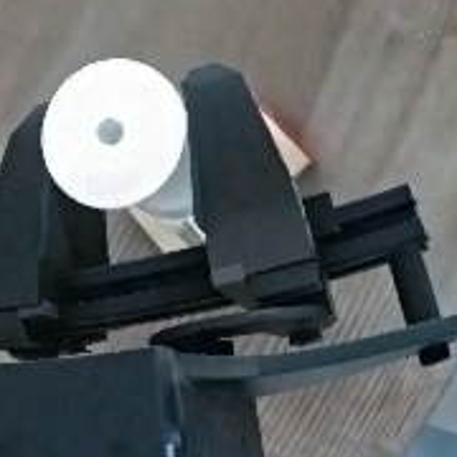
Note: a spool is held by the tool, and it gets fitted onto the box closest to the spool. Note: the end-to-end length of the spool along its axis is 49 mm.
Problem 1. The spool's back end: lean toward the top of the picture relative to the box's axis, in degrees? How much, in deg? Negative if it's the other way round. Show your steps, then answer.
Leading end at (174, 165)
30 mm back along its center line: (140, 147)
If it were straight, that would be at (133, 162)
The difference has a component of 15.1 px toward the top of the picture
At about 4.44 px/mm, that's 15.1 / 4.44 = 3.4 mm
Its back end leans asin(3.4 / 30) = 7° that way, so its leading end points toward the bottom of the picture
=> 7

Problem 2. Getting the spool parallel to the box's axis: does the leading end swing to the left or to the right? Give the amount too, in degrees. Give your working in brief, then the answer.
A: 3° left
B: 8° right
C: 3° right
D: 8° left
Leading end at (174, 165)
30 mm back along its center line: (140, 147)
If it were straight, that would be at (133, 162)
The difference has a component of 6.6 px to the right
At about 4.17 px/mm, that's 6.6 / 4.17 = 1.6 mm
Its back end leans asin(1.6 / 30) = 3° that way, so its leading end points to the left
=> C

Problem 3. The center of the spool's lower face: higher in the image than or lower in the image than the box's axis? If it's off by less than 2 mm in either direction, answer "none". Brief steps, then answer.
Leading end at (174, 165), box at (209, 177)
Gap along the axis ≈ 83.9 mm
Pushed straight on, it lands at (237, 167)
Its miss has a component of 9.2 px toward the top of the picture
Scale that way ≈ 2.4 px/mm
Offset = 9.2 / 2.4 = 3.8 mm
=> Higher
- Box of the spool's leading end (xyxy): [122, 111, 229, 219]
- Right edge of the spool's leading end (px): (229, 164)
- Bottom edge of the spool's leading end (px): (173, 220)
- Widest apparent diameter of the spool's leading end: 110 px
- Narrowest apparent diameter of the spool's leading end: 105 px
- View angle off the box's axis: 15°
